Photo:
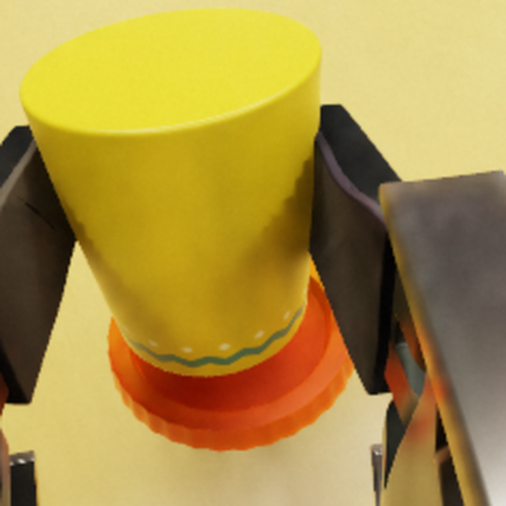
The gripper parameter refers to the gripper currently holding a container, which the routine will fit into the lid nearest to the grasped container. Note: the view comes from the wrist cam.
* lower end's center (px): x=211, y=302
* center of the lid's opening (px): x=228, y=322
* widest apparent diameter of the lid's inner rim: 201 px
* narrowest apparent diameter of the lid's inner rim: 154 px
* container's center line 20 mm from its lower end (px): x=196, y=220
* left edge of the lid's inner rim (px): x=128, y=341
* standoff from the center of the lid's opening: 7.8 mm
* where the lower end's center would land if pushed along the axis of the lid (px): x=217, y=326
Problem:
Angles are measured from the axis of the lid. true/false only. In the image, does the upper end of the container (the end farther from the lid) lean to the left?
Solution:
false
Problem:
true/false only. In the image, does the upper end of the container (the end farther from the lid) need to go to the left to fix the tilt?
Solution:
true
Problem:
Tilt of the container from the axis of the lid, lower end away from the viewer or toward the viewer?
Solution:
toward
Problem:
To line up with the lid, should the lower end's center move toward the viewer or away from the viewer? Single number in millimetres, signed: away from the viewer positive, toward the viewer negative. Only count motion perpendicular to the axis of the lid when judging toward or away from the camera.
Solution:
+0.4
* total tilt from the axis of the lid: 4°
